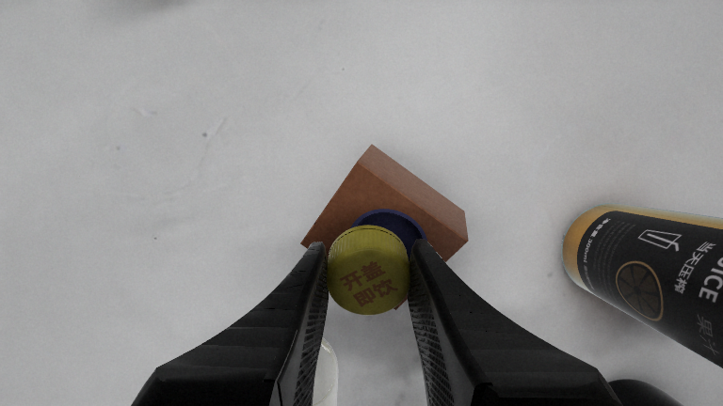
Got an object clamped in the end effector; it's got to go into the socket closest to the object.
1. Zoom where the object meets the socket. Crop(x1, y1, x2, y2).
crop(270, 150, 430, 310)
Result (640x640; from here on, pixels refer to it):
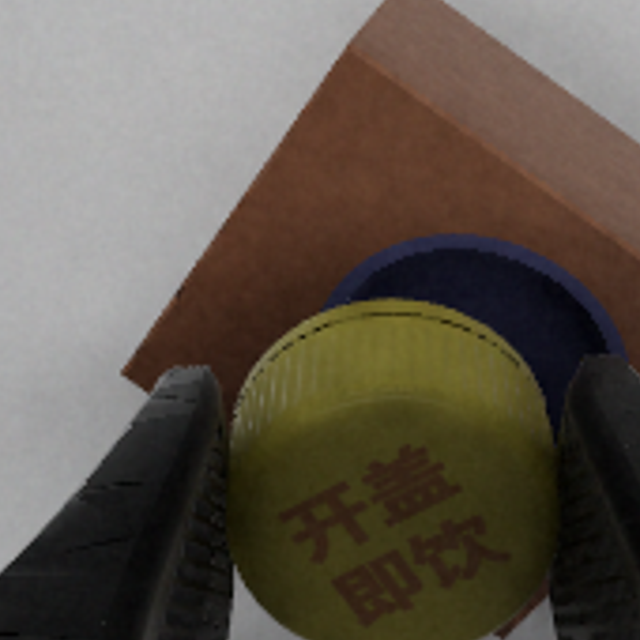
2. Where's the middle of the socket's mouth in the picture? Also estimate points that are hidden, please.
(466, 381)
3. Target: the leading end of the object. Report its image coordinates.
(390, 437)
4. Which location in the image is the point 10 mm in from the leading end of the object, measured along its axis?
(392, 498)
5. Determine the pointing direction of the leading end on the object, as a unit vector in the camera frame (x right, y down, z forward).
[0.00, -0.40, 0.92]
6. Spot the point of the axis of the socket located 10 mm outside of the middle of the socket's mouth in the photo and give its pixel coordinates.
(451, 431)
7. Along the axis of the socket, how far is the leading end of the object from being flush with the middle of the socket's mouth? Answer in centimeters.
1.55 cm
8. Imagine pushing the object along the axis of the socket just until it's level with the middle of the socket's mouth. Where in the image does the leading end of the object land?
(420, 358)
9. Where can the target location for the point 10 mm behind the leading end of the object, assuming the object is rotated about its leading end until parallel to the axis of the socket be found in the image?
(367, 497)
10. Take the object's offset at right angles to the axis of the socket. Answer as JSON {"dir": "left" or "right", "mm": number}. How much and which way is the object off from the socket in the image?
{"dir": "left", "mm": 5.5}
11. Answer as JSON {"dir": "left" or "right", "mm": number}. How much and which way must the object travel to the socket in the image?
{"dir": "right", "mm": 5.5}
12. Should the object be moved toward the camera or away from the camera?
away from the camera
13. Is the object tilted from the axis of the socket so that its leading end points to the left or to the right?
Left
